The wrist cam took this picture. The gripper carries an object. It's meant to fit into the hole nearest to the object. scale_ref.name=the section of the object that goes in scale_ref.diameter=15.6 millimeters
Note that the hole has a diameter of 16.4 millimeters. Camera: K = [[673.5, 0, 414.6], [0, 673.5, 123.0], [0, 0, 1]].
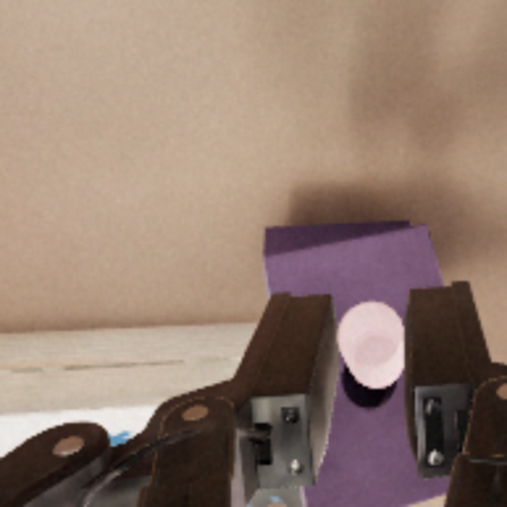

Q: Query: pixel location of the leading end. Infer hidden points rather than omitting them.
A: (376, 358)

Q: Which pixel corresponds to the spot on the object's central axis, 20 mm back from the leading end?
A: (373, 344)

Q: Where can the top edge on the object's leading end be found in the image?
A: (377, 329)

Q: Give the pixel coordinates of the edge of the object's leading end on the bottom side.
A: (376, 388)

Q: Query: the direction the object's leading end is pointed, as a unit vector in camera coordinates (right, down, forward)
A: [0.00, 0.48, 0.88]

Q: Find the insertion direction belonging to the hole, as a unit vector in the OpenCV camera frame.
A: [-0.21, 0.44, 0.87]

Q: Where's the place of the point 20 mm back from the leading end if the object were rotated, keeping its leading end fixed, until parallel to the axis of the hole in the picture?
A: (389, 347)

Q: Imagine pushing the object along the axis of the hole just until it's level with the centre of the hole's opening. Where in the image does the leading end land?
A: (366, 367)

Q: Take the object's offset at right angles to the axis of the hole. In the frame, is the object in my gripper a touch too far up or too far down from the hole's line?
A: up

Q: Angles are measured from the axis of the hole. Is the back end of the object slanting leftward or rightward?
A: It slants leftward.

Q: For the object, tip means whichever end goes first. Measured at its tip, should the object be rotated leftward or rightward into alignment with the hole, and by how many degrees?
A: Leftward, 12°

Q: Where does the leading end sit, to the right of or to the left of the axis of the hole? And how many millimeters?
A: 1.0 mm left

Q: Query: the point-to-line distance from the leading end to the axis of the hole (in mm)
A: 3.3

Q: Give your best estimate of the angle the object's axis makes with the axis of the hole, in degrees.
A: 12
